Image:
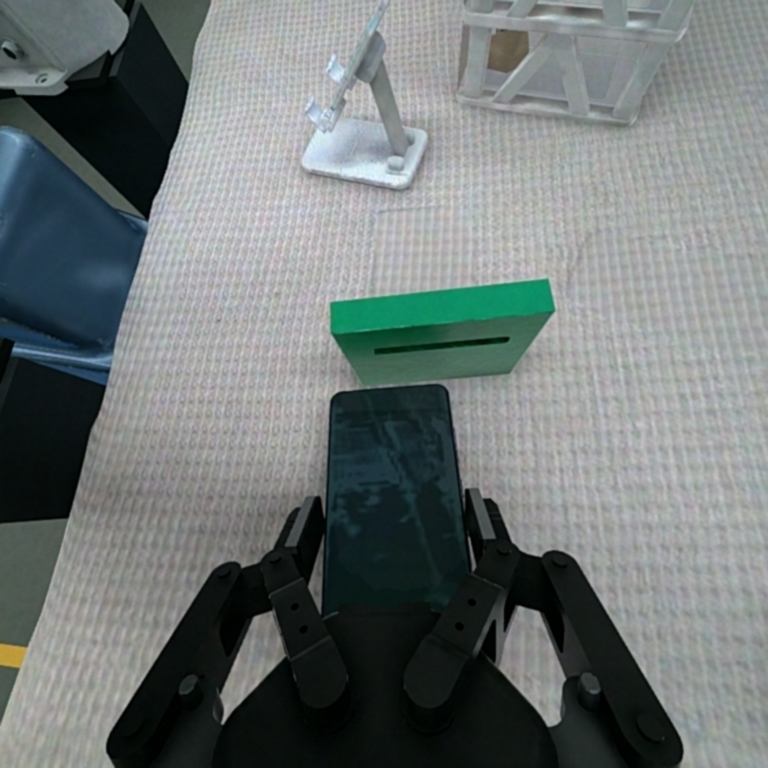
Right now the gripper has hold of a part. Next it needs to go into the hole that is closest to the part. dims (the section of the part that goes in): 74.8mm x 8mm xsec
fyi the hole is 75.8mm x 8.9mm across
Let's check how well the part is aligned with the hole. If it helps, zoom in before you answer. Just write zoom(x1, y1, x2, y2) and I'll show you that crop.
zoom(190, 260, 580, 650)
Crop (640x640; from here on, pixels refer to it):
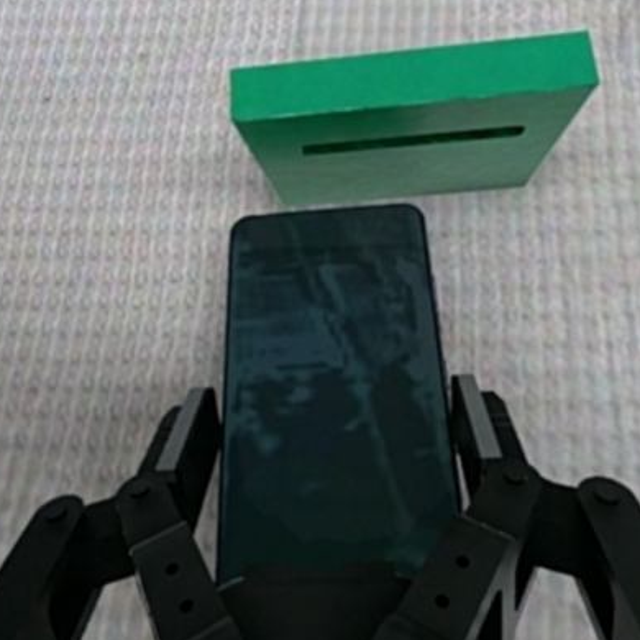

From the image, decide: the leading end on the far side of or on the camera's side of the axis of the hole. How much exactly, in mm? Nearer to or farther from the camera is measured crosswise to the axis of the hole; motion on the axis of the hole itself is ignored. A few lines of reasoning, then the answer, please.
Leading end at x=325, y=210, hole at x=410, y=141
Gap along the axis ≈ 13.7 mm
Pushed straight in, it lands at x=324, y=177
Its miss has a component of 28.5 px away from the camera
Scale that way ≈ 1.0 px/mm
Offset = 28.5 / 1.0 = 28.5 mm
Final answer: 28.5 mm to the far side

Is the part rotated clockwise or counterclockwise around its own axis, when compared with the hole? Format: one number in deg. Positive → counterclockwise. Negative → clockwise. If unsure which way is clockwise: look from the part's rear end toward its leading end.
-1

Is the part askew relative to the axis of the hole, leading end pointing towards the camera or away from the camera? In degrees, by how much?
10° away

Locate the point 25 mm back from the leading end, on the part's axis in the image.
x=328, y=271

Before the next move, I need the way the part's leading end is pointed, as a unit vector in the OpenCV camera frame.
[-0.03, -0.89, 0.46]

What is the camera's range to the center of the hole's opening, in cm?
19.8 cm
